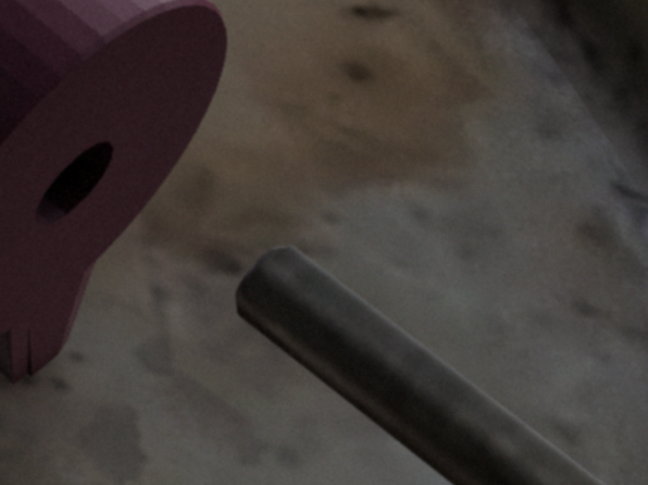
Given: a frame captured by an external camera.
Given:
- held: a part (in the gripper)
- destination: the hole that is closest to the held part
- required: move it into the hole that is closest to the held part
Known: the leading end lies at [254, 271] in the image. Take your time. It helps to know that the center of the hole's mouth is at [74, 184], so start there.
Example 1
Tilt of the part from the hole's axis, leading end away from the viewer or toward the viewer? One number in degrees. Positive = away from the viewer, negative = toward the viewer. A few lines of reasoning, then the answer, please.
If it were straight, the part would be seen about 75° from end-on
It's seen about 79° from end-on
Its tail end leans 79 - 75 = 4° away from the viewer, so its leading end points toward the viewer
So: -4
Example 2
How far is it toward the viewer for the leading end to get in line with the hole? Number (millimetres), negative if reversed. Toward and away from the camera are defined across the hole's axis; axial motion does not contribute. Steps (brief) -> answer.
Leading end at [254, 271], hole at [74, 184]
Gap along the axis ≈ 19.5 mm
Pushed straight in, it lands at [89, 131]
Its miss has a component of 23.8 px toward the viewer
Scale that way ≈ 3.79 px/mm
Offset = 23.8 / 3.79 = 6.3 mm
So: -6.3
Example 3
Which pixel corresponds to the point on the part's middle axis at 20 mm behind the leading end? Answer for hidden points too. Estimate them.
[442, 426]
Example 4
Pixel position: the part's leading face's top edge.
[283, 237]
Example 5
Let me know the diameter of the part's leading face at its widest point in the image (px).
88 px
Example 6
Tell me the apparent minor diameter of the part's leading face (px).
18 px
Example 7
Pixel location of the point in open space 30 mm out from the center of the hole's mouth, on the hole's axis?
[325, 401]
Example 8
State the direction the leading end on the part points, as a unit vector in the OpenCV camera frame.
[-0.69, -0.61, 0.38]
